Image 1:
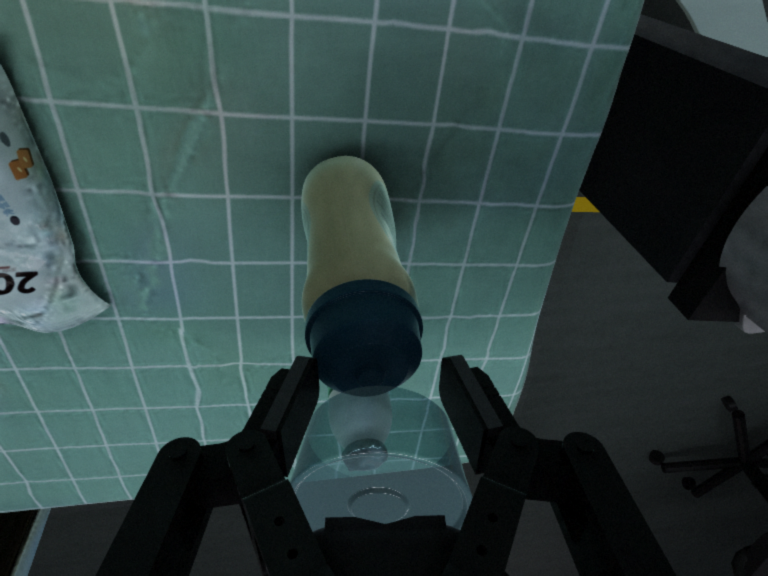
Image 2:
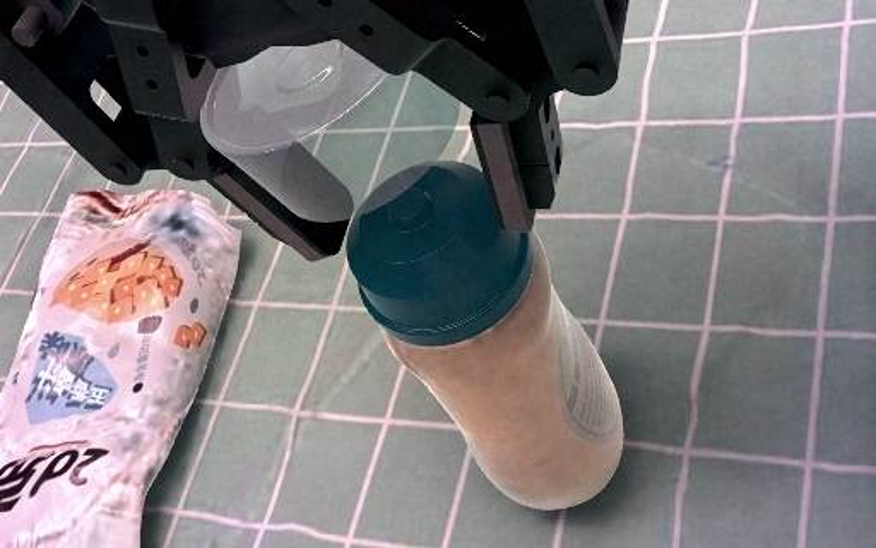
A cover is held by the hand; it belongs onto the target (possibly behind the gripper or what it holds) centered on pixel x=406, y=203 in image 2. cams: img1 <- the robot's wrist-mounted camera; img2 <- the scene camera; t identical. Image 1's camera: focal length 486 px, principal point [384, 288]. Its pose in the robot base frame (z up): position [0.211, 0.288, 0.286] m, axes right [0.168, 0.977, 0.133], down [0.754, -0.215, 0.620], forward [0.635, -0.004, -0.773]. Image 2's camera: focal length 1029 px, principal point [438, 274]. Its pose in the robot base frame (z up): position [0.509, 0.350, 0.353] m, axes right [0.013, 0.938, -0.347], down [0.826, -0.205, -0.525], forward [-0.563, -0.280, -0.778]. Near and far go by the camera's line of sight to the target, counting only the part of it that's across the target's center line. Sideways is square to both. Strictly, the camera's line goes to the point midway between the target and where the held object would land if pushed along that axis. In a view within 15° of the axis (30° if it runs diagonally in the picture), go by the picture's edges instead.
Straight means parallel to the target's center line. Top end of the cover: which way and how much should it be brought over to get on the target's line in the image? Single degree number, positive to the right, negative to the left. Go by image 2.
4°
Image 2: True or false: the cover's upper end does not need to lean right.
false
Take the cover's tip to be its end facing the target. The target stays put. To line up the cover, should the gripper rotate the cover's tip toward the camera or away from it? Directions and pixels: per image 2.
Rotate the tip 8° away from the camera.
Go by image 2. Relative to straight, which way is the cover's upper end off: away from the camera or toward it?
Its upper end is off away from the camera.
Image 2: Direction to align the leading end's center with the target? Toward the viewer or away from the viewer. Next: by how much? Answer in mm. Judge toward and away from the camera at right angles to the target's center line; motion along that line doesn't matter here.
0 mm
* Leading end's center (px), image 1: [379, 436]
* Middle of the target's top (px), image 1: [371, 380]
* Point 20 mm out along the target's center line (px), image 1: [378, 425]
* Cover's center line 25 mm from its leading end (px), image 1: [378, 507]
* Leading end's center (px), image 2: [367, 139]
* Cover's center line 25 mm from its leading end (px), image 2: [307, 61]
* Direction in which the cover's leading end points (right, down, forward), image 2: [0.46, 0.58, 0.68]
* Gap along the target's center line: 25 mm
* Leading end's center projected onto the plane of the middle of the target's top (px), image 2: [407, 202]
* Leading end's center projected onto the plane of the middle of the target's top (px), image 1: [371, 379]
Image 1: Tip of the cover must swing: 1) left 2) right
1
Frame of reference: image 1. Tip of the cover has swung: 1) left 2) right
2
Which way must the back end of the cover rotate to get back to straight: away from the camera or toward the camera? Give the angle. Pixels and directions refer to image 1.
Away from the camera, 5°
